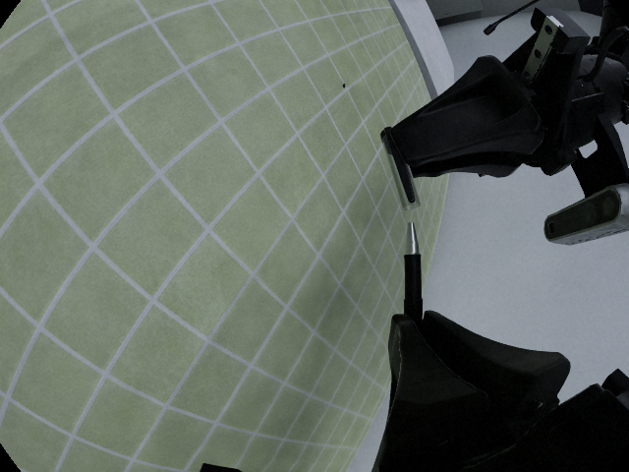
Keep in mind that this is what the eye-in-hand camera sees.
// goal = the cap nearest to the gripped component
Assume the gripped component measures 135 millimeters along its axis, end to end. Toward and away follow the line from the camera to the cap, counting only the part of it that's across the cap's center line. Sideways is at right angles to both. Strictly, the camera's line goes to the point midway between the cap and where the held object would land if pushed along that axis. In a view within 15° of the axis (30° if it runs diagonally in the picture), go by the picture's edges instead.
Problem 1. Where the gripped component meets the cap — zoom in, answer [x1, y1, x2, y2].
[370, 190, 470, 290]
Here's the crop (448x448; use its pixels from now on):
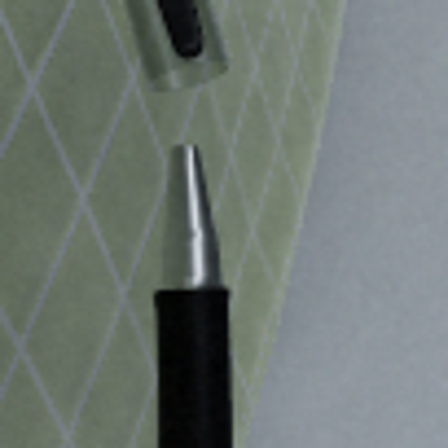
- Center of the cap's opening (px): [189, 76]
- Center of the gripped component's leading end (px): [183, 146]
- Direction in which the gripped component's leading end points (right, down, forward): [-0.02, -0.99, 0.10]
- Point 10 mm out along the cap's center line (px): [213, 165]
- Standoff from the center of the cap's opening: 6.9 mm
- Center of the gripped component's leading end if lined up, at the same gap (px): [205, 137]
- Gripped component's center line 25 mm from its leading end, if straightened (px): [237, 373]
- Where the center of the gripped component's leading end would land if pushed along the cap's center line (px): [167, 86]
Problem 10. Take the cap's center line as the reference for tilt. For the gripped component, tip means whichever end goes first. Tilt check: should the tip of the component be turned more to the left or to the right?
left
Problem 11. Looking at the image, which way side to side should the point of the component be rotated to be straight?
Left
